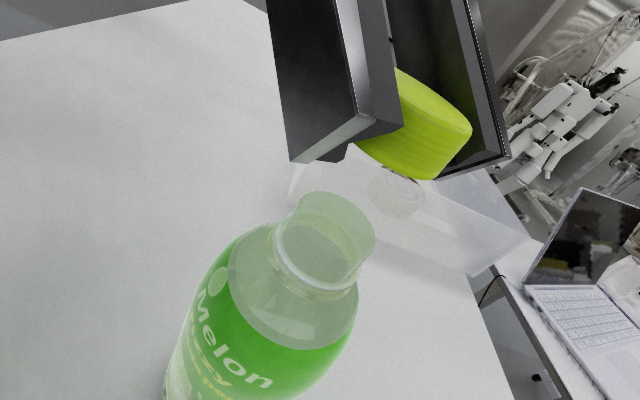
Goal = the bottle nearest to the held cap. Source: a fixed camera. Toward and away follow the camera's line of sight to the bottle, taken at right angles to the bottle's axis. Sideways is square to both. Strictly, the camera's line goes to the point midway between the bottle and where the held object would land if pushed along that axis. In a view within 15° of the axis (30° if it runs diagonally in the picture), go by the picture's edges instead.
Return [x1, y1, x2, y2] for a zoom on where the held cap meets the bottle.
[200, 20, 510, 330]
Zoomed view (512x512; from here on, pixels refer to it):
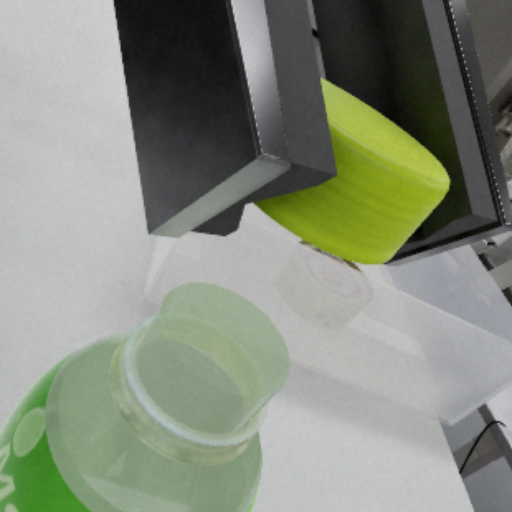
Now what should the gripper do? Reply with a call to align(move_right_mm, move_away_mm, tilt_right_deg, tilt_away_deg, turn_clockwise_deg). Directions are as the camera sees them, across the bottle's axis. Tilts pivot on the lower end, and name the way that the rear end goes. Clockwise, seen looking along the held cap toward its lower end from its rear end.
align(2.8, -5.0, 0, -1, 0)
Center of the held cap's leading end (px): (307, 195)
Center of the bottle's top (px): (227, 334)
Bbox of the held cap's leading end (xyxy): [218, 137, 392, 265]
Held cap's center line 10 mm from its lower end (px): (348, 137)
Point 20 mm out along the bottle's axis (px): (290, 251)
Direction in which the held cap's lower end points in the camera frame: [-0.44, 0.69, 0.58]
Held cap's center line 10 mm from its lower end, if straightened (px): (348, 137)
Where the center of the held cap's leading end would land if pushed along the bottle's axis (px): (225, 312)
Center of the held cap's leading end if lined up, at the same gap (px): (315, 216)
